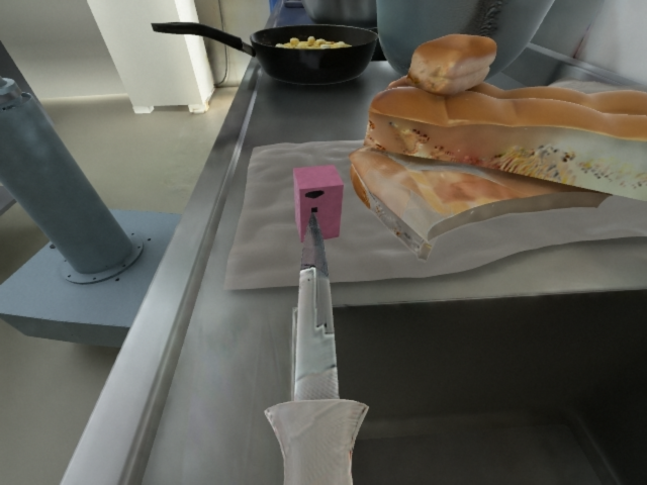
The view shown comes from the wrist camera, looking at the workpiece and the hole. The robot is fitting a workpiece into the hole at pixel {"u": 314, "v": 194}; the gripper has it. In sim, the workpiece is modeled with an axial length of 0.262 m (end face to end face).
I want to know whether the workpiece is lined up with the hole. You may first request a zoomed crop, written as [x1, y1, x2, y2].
[250, 160, 360, 270]
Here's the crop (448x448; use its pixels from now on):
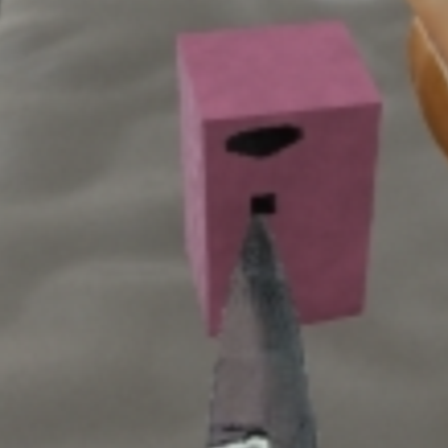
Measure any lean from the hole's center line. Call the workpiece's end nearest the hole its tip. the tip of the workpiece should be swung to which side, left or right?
left
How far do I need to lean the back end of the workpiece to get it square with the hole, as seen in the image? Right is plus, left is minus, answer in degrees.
9°
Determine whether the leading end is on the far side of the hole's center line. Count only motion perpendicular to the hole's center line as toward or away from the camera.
yes
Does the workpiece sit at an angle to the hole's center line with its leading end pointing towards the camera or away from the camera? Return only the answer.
away
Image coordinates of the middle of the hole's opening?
(264, 142)
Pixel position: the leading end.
(258, 218)
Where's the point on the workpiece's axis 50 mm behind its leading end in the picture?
(261, 398)
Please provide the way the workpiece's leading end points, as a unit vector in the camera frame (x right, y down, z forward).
[-0.04, -0.64, 0.76]
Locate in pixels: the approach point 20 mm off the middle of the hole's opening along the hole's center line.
(285, 203)
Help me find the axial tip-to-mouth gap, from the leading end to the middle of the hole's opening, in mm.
18.5 mm
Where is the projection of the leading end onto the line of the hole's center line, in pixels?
(284, 198)
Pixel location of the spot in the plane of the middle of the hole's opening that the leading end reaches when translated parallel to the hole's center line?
(239, 162)
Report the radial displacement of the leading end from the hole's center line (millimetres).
6.4 mm
